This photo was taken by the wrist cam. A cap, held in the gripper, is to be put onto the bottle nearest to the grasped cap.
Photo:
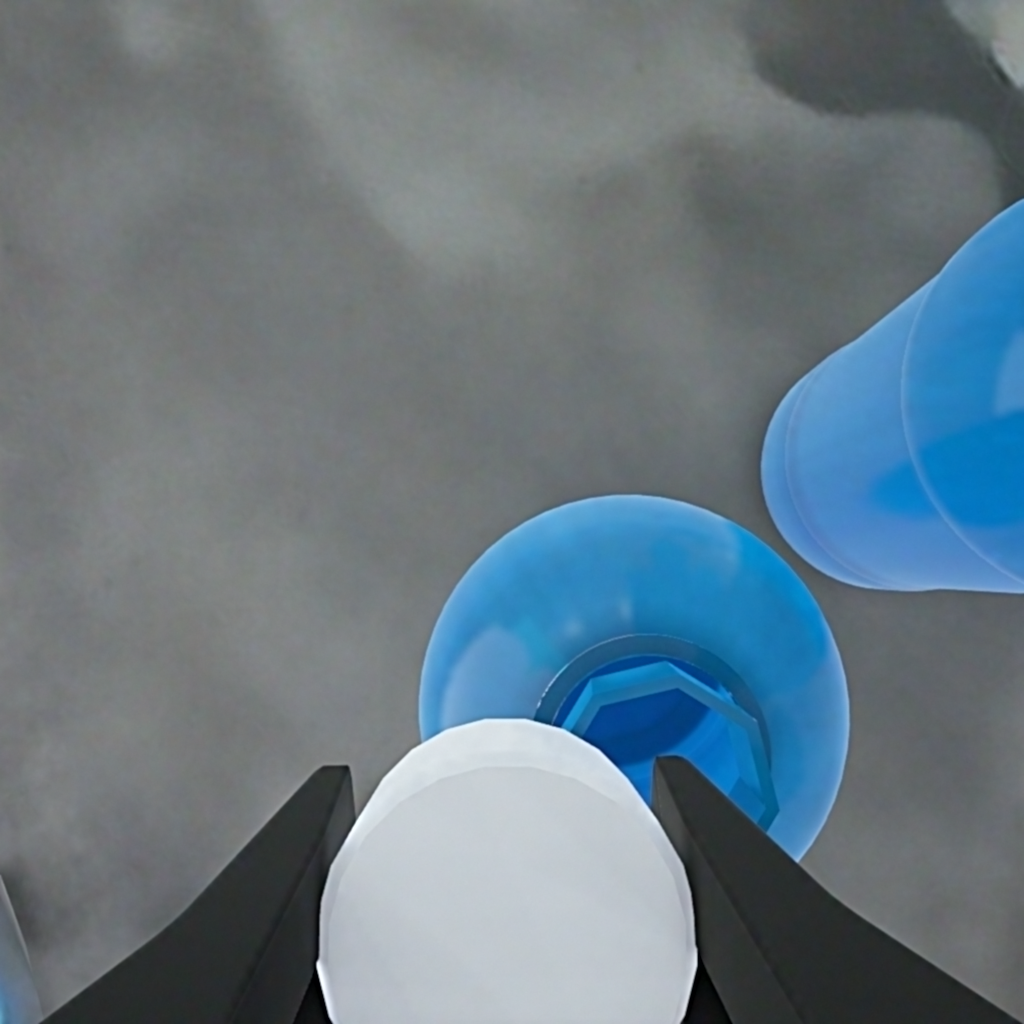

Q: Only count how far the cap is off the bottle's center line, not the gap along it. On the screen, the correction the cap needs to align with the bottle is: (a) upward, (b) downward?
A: (a) upward
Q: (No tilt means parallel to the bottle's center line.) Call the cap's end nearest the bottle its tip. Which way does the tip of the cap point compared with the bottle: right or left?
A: Left
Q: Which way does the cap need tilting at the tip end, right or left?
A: Right
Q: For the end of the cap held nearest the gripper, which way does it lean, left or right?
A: right
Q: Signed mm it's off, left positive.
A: 16.4 mm
